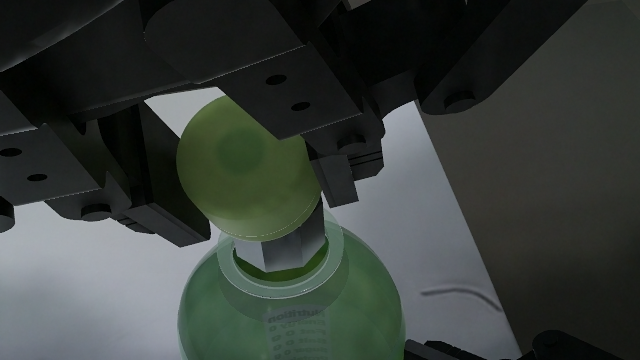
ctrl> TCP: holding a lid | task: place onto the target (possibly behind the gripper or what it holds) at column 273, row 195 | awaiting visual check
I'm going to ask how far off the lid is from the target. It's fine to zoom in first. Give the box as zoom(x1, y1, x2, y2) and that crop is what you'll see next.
zoom(130, 30, 390, 290)
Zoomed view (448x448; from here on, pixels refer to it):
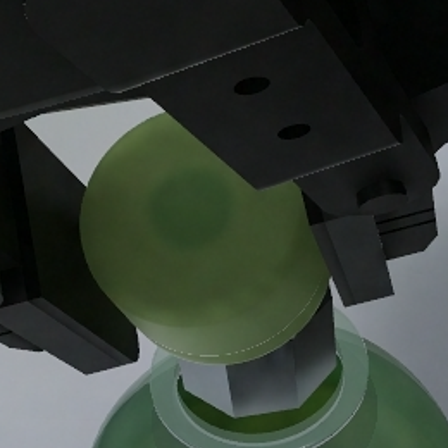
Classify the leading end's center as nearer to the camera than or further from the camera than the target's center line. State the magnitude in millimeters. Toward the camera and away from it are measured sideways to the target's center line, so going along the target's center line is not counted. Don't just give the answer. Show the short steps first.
Leading end at (224, 258), target at (248, 285)
Gap along the axis ≈ 8.3 mm
Pushed straight on, it lands at (231, 300)
Its miss has a component of 12.6 px nearer to the camera
Scale that way ≈ 5.29 px/mm
Offset = 12.6 / 5.29 = 2.4 mm
Answer: 2.4 mm nearer
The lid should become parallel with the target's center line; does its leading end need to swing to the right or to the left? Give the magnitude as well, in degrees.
10° left
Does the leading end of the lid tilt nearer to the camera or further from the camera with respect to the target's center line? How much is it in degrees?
24° further
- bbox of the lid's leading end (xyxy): [118, 157, 332, 364]
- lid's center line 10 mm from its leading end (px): (206, 231)
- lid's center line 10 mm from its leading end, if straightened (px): (216, 203)
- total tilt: 25°
